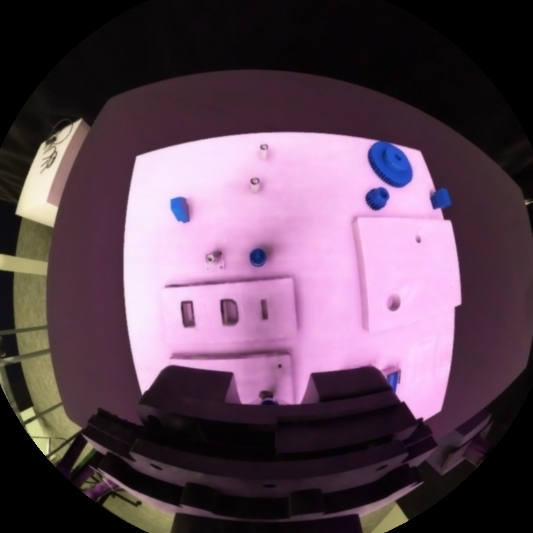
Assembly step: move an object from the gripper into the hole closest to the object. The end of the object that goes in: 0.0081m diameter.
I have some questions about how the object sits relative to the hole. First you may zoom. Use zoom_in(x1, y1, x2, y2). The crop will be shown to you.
zoom_in(210, 360, 310, 460)
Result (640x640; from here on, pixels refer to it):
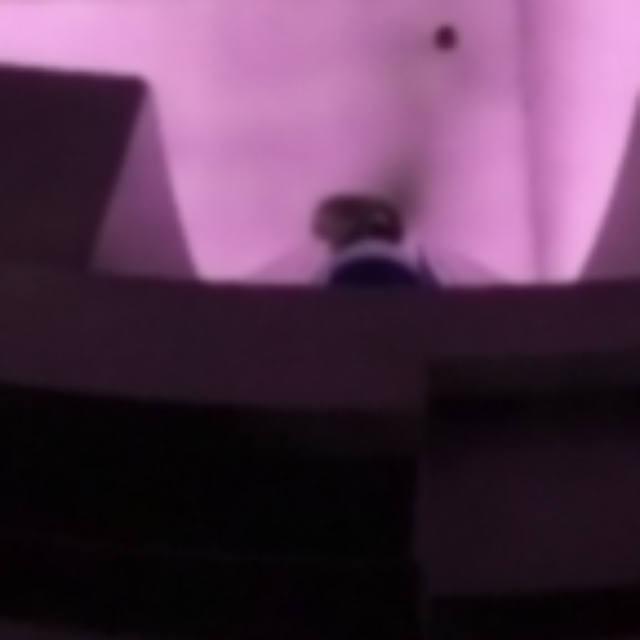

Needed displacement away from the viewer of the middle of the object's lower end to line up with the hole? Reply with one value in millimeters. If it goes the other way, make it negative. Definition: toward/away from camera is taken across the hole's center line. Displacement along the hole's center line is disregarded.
-0.3

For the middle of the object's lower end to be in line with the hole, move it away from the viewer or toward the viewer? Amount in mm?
0.3 mm toward

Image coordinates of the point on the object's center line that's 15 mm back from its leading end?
(372, 275)

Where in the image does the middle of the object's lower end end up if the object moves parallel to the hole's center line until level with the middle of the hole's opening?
(371, 231)

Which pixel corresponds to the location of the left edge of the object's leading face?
(342, 248)

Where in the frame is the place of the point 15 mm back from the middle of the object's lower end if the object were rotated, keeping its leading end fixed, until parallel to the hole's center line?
(376, 304)

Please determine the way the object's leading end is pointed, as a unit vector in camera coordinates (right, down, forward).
[0.01, 0.39, 0.92]

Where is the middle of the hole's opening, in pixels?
(357, 230)

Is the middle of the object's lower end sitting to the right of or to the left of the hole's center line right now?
Right

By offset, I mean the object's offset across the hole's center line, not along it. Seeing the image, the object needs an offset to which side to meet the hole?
The left

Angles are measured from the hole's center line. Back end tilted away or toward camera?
toward

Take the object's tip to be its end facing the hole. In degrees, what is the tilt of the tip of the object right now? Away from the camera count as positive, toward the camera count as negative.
+17°

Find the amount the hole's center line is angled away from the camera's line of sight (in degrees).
31

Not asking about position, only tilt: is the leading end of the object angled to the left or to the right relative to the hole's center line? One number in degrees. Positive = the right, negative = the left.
+1
